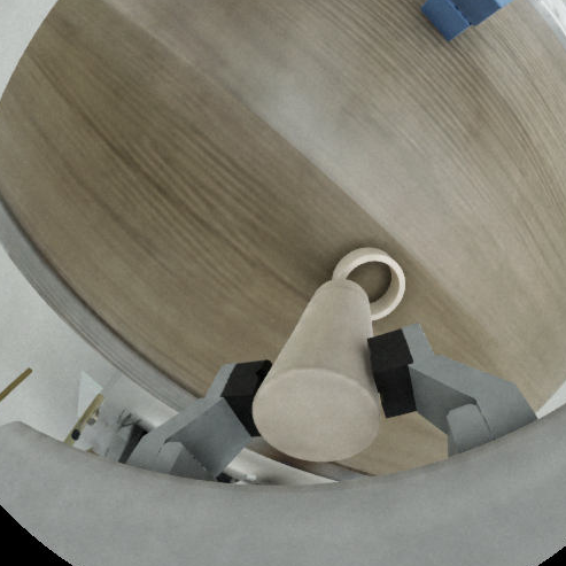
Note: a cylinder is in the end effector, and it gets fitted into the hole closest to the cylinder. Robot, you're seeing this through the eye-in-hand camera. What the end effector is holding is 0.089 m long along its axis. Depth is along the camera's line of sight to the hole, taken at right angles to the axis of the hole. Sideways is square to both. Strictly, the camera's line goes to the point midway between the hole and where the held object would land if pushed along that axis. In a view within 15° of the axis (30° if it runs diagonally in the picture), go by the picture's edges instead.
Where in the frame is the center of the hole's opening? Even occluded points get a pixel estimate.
[371, 289]

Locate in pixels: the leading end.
[340, 306]

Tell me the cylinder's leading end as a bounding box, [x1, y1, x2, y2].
[311, 278, 369, 333]

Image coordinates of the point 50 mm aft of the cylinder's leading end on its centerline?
[331, 349]

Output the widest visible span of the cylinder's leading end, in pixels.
58 px

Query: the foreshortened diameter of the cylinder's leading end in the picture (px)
55 px

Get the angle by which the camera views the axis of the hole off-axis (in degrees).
28 degrees

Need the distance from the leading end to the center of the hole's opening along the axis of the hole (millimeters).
13.1 mm

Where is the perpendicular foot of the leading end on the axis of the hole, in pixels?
[378, 299]

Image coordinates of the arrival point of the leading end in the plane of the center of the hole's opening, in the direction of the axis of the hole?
[336, 296]

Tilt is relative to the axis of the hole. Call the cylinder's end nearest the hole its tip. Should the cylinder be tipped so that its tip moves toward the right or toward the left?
Its tip should move toward the left.

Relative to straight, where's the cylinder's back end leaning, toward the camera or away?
It's leaning toward the camera.

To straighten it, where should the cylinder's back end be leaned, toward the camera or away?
It should be leaned away from the camera.
